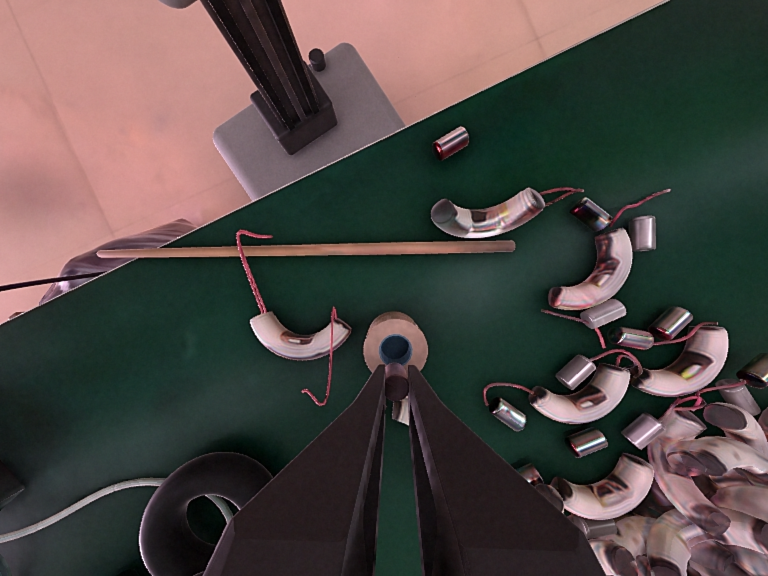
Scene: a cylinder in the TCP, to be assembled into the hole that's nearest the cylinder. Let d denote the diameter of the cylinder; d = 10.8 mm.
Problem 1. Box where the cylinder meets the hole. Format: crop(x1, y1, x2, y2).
crop(340, 320, 440, 420)
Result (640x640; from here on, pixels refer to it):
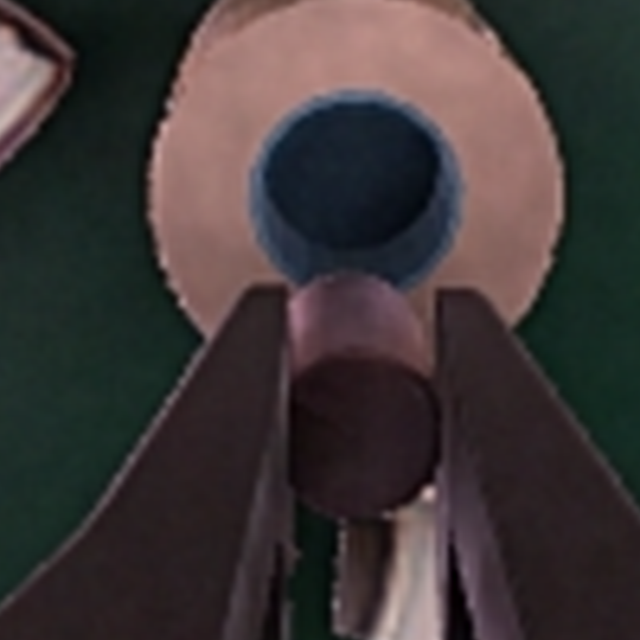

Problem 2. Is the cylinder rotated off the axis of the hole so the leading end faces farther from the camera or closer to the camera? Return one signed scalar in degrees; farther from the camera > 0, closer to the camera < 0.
2

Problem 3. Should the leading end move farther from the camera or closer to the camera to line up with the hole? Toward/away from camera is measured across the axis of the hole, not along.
closer

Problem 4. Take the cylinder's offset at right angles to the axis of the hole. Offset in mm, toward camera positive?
-9.4 mm

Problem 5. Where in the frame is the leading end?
(348,341)

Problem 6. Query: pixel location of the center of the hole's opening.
(356,197)

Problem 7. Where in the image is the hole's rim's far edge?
(368,293)

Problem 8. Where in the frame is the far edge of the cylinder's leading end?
(358,414)

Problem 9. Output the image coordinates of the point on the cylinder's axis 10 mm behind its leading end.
(353,389)

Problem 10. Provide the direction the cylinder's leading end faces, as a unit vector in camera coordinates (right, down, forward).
[0.01, 0.01, 1.00]

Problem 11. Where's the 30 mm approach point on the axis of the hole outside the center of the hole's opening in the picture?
(377,331)

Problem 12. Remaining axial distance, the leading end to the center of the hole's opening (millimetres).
Unclear from nearly end-on: about 0 to 8 mm. A look from the side would settle it.

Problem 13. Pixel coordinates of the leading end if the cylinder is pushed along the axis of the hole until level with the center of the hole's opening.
(346,321)
